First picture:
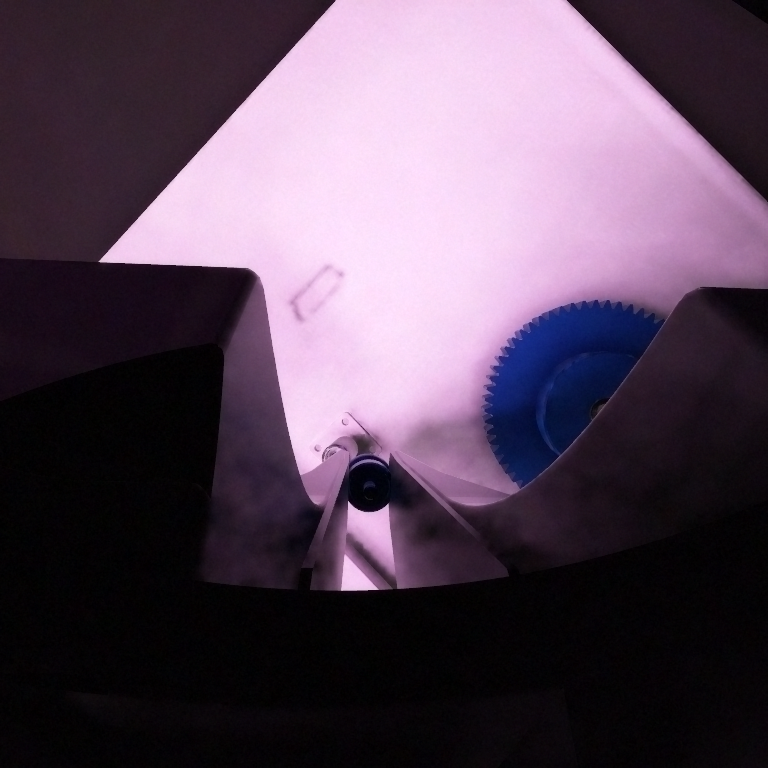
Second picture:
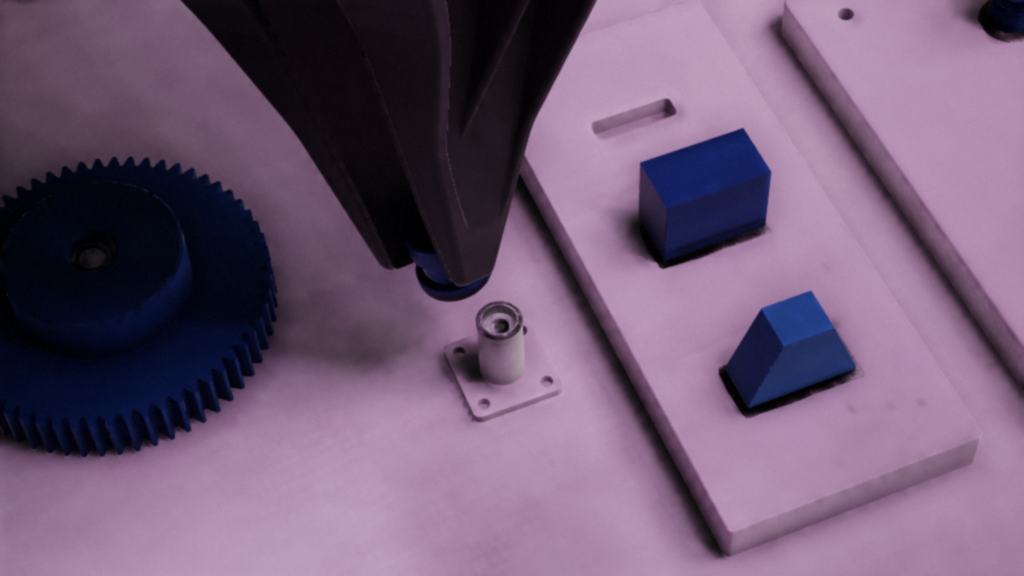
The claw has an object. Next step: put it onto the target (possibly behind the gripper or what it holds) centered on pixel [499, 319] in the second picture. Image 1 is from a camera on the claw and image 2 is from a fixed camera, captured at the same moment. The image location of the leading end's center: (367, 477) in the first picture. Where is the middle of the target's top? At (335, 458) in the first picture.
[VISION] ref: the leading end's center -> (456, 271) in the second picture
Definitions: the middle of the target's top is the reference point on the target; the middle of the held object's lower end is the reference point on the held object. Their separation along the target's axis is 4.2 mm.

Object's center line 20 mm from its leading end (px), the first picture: (370, 491)
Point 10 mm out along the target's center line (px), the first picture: (328, 466)
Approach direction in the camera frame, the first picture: [0.10, -0.06, 0.99]
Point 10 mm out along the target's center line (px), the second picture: (496, 285)
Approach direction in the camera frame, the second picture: [0.03, 0.59, 0.81]
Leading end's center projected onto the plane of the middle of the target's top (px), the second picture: (457, 285)
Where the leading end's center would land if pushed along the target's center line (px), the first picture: (369, 474)

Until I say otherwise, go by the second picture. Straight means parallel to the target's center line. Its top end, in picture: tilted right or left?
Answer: left

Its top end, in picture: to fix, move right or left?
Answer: right

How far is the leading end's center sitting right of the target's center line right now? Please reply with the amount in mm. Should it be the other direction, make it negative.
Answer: -6.9

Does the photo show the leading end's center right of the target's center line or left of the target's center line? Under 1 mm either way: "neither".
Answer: Left

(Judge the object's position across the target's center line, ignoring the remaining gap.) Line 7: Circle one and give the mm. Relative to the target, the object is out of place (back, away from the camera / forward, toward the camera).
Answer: Back, away from the camera, 8.2 mm

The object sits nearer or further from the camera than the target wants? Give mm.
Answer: Further, 8.2 mm.

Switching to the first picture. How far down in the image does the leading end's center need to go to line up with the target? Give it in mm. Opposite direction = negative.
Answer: -4.3

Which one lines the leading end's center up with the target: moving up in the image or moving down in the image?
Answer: Up
